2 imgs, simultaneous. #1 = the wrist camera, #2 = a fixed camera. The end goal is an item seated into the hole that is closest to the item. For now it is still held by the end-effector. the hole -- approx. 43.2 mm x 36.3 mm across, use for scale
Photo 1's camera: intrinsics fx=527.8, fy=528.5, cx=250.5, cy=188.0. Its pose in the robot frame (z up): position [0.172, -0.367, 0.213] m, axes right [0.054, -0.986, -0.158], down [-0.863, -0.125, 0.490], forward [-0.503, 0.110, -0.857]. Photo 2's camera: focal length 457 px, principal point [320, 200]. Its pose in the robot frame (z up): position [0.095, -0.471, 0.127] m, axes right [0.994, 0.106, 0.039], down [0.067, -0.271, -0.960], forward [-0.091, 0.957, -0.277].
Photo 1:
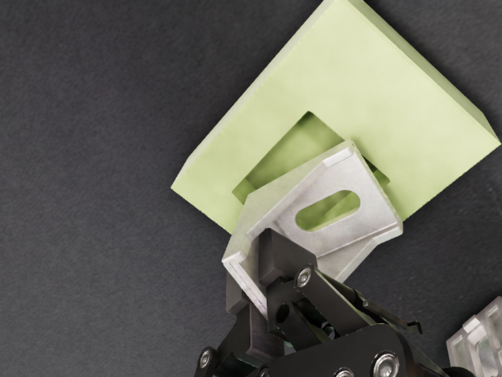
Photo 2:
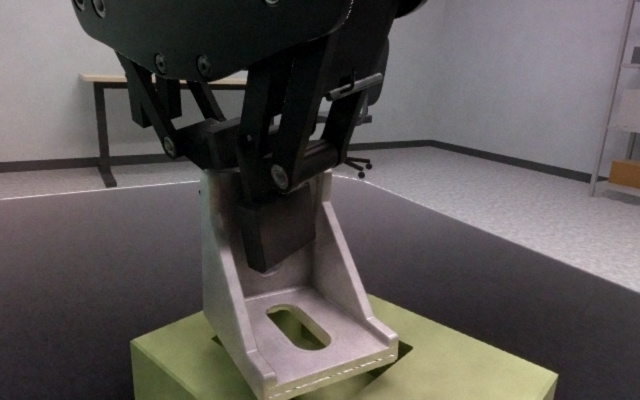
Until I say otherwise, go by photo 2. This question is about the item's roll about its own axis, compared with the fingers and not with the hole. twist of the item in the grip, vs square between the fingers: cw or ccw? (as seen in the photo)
cw

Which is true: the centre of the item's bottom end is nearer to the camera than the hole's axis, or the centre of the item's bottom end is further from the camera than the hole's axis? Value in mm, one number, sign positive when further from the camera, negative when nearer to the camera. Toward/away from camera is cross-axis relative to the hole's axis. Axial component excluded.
-5.7

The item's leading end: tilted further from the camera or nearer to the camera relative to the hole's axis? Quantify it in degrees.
nearer, 1°

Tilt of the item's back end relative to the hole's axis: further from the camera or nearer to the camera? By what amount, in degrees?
further, 1°

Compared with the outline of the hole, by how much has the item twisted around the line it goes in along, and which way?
Clockwise, 16°.

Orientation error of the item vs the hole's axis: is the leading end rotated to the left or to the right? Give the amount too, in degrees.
left, 1°

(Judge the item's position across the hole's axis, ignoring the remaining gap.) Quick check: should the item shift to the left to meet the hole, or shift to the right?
It should shift to the right.
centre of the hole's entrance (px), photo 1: [305, 188]
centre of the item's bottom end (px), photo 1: [322, 204]
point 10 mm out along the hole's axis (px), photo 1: [303, 203]
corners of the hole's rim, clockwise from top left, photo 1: [308, 109], [391, 180], [303, 255], [226, 195]
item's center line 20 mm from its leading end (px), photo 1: [319, 237]
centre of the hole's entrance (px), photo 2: [308, 341]
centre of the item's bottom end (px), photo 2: [291, 342]
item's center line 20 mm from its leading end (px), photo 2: [295, 269]
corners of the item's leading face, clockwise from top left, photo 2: [248, 313], [274, 307], [345, 379], [315, 389]
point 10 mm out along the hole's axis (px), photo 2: [310, 308]
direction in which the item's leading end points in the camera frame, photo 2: [-0.06, 0.96, 0.26]
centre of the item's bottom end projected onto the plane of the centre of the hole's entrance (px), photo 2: [291, 354]
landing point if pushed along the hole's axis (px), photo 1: [323, 199]

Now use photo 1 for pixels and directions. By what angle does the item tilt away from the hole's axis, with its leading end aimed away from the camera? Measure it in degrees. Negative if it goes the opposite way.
1
